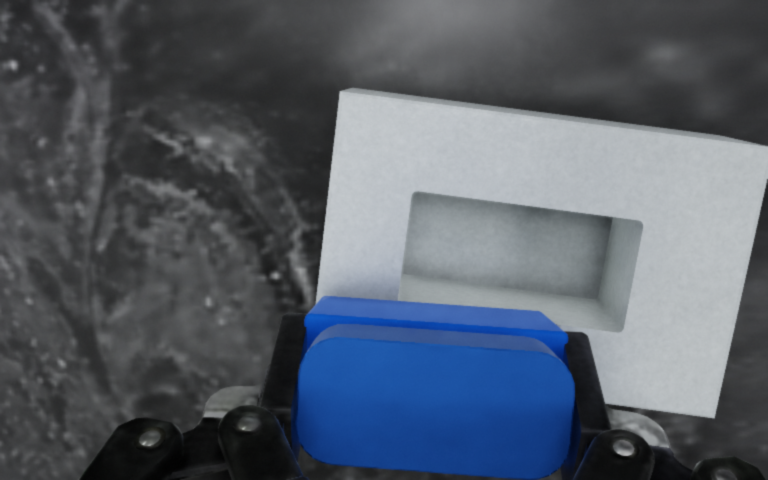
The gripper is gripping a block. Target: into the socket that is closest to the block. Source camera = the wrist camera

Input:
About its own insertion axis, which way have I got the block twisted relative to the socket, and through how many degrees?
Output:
Counterclockwise, through 4 degrees.
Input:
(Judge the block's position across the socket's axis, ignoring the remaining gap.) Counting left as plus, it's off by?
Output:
30.5 mm
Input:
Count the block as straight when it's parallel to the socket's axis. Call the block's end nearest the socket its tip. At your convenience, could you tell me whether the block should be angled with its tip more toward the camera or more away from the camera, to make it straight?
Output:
Toward
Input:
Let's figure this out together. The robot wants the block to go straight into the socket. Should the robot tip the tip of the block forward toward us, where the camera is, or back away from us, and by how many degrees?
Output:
Forward toward us, 8 degrees.
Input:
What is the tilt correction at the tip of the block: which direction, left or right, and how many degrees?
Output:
Right, 3°
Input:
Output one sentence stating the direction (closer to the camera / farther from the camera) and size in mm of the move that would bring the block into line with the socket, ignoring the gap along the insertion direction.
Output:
Move it 21.2 mm closer to the camera.
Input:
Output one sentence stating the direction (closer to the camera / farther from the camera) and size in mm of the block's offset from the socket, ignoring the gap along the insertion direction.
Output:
The block is 21.2 mm farther from the camera.
